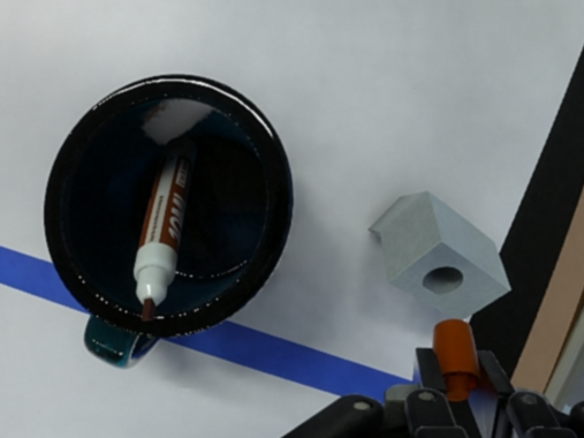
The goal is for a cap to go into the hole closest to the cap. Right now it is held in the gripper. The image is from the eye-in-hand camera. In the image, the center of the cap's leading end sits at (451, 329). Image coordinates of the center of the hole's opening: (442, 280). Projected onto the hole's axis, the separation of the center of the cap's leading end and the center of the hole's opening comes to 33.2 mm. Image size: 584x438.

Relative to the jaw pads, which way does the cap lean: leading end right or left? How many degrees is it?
Left, 1 degree

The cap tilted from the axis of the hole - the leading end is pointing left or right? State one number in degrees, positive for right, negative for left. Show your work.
Leading end at (451, 329)
20 mm back along its center line: (455, 375)
If it were straight, that would be at (461, 374)
The difference has a component of 5.9 px left
At about 2.74 px/mm, that's 5.9 / 2.74 = 2.2 mm
Its tail end leans asin(2.2 / 20) = 6° that way, so its leading end points right
Final answer: 6

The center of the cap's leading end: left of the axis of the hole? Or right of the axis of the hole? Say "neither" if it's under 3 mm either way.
neither

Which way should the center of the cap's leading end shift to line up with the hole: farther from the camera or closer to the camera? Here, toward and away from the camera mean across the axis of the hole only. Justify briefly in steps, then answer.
Leading end at (451, 329), hole at (442, 280)
Gap along the axis ≈ 33.2 mm
Pushed straight in, it lands at (437, 267)
Its miss has a component of 14.6 px closer to the camera
Scale that way ≈ 1.49 px/mm
Offset = 14.6 / 1.49 = 9.8 mm
Final answer: Farther
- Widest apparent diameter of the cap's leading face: 39 px
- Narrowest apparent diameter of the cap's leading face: 21 px
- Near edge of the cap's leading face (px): (449, 318)
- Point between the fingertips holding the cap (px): (451, 373)
